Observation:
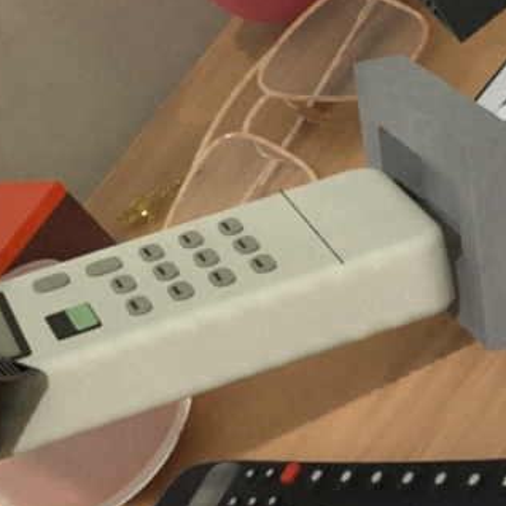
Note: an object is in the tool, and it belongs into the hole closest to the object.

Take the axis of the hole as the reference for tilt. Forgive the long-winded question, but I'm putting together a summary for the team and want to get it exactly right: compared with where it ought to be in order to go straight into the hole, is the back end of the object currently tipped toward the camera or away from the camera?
Away
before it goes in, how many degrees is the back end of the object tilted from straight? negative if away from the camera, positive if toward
-1.9°
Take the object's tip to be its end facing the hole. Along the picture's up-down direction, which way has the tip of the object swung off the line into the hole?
Upward
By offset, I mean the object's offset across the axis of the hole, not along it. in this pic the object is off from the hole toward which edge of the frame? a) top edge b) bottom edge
b
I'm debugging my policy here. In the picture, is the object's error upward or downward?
Downward
